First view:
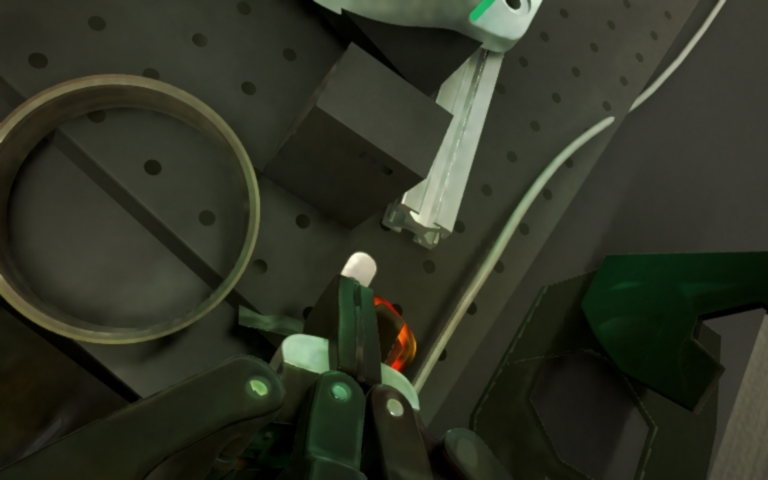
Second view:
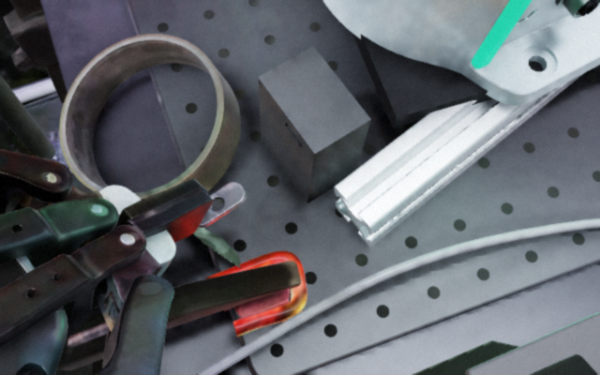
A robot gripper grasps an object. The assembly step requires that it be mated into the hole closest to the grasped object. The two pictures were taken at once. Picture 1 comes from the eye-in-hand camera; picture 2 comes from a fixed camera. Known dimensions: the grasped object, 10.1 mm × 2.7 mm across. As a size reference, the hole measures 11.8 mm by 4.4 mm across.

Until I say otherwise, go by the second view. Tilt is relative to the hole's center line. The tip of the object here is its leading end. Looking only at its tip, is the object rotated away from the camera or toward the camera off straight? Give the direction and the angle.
Toward the camera, 10°
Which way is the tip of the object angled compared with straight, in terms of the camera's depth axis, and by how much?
Toward the camera, 10°
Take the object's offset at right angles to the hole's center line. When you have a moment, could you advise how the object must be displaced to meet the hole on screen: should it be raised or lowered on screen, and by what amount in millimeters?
Raised, 8.0 mm
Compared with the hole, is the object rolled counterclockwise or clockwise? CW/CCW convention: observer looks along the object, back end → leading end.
Counterclockwise
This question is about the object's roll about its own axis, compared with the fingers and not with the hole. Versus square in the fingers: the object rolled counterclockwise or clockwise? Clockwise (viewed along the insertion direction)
Counterclockwise
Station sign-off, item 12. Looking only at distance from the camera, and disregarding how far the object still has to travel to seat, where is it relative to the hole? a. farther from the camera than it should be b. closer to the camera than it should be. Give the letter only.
b
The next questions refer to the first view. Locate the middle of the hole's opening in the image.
(376, 163)
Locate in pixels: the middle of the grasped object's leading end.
(367, 254)
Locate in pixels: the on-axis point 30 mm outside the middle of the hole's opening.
(338, 240)
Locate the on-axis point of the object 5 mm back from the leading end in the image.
(360, 268)
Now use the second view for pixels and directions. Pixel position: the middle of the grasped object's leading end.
(243, 188)
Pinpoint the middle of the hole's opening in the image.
(293, 134)
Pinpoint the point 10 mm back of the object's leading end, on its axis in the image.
(221, 202)
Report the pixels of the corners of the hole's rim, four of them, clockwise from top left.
(285, 121), (301, 143), (301, 148), (285, 126)
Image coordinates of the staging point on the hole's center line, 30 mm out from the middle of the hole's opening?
(231, 171)
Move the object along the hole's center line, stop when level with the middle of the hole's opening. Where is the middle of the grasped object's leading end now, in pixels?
(306, 149)
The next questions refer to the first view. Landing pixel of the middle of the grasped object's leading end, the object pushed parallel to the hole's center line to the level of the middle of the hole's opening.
(403, 177)
